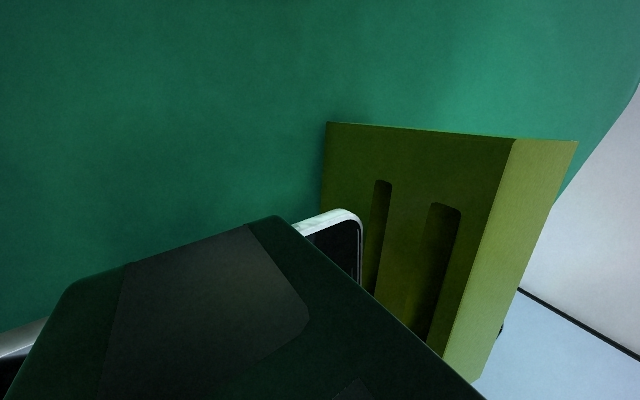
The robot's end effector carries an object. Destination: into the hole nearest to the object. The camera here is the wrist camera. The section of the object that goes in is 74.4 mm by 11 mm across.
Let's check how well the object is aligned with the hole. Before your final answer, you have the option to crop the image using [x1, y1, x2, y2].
[220, 90, 490, 360]
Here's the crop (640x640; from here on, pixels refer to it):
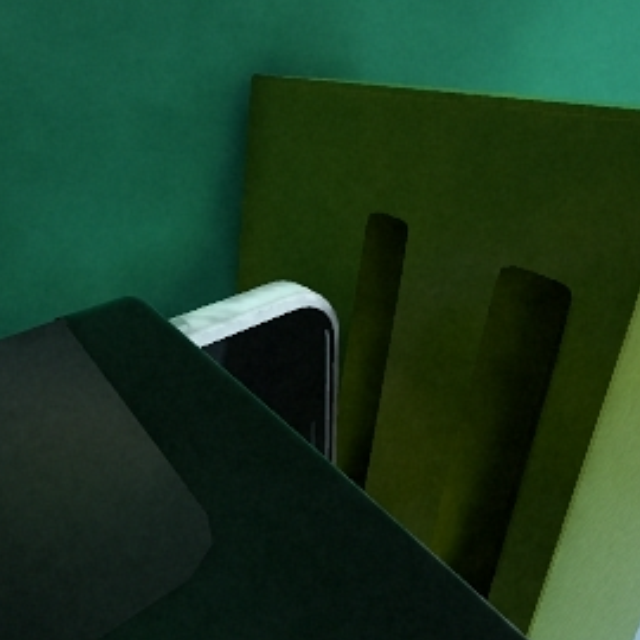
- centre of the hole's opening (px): (361, 379)
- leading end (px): (325, 413)
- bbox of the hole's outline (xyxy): [325, 206, 410, 534]
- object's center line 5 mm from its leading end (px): (308, 422)
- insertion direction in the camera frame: [0.91, -0.09, 0.41]
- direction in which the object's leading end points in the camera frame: [0.83, -0.27, 0.48]
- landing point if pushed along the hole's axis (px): (345, 409)
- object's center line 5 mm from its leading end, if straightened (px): (307, 418)
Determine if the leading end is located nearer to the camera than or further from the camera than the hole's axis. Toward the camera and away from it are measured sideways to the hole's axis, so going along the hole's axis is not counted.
further
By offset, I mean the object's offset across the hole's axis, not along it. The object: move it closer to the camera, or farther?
Closer
